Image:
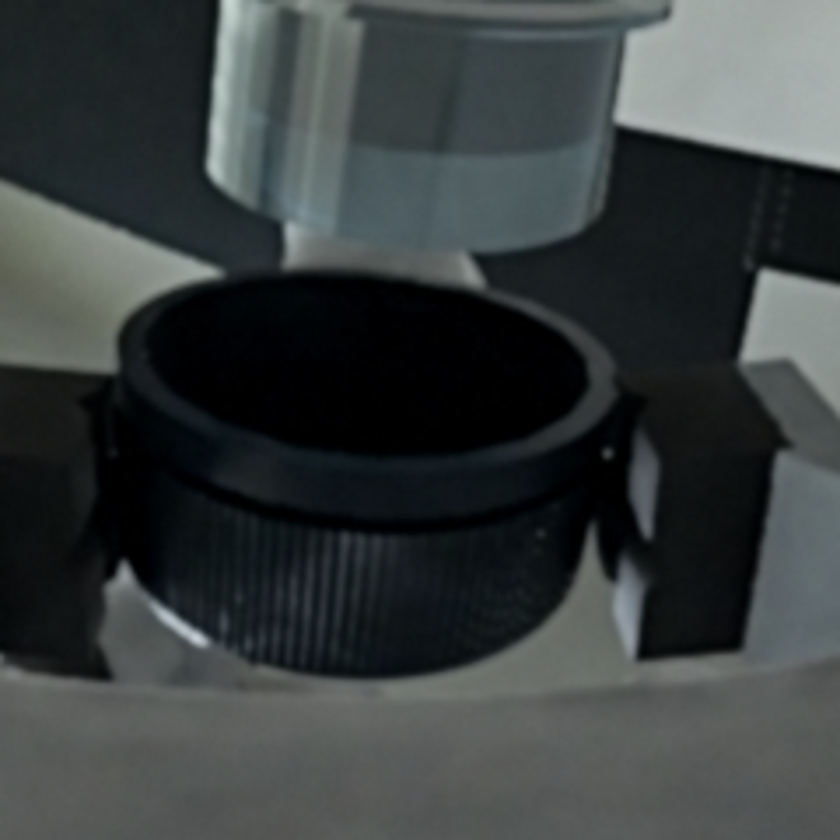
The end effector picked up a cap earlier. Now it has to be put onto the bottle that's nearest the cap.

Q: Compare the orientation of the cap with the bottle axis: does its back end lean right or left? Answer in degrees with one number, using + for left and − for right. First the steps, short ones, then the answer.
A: Leading end at [367, 349]
10 mm back along its center line: [357, 458]
If it were straight, that would be at [354, 454]
The difference has a component of 3.4 px right
At about 12.42 px/mm, that's 3.4 / 12.42 = 0.3 mm
Its back end leans asin(0.3 / 10) = 2° that way, so its leading end points left
So: -2

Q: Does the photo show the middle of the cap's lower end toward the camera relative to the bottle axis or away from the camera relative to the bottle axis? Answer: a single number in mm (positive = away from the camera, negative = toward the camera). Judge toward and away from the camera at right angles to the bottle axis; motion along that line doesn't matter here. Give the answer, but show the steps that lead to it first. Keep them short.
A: Leading end at [367, 349], bottle at [406, 174]
Gap along the axis ≈ 11.7 mm
Pushed straight on, it lands at [384, 213]
Its miss has a component of 41.0 px toward the camera
Scale that way ≈ 4.27 px/mm
Offset = 41.0 / 4.27 = 9.6 mm
So: -9.6

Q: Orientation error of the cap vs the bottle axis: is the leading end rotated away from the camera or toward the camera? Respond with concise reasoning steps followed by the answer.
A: Leading end at [367, 349]
10 mm back along its center line: [357, 458]
If it were straight, that would be at [354, 454]
The difference has a component of 4.3 px toward the camera
At about 6.48 px/mm, that's 4.3 / 6.48 = 0.7 mm
Its back end leans asin(0.7 / 10) = 4° that way, so its leading end points away from the camera
So: Away

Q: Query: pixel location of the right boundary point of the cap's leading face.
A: [615, 366]

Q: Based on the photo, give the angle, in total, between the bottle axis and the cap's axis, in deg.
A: 4
